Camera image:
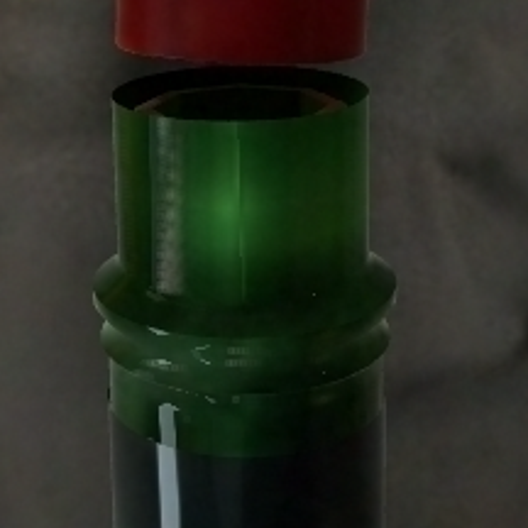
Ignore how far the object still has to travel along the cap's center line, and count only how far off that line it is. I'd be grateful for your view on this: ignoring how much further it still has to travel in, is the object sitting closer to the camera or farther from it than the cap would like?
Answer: closer

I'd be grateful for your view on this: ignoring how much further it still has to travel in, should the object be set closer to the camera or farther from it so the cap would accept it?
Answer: farther

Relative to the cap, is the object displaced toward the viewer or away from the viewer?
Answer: Toward the viewer

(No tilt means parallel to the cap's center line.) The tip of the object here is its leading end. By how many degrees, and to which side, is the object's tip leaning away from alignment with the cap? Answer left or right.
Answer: 3 degrees, left

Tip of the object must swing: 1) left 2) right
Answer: 2

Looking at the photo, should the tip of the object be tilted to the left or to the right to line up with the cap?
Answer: To the right.

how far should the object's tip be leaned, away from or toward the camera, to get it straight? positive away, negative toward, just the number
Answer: +4°

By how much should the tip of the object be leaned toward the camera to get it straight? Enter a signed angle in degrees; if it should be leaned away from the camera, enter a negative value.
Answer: -4°

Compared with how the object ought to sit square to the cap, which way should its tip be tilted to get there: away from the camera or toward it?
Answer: Away from the camera
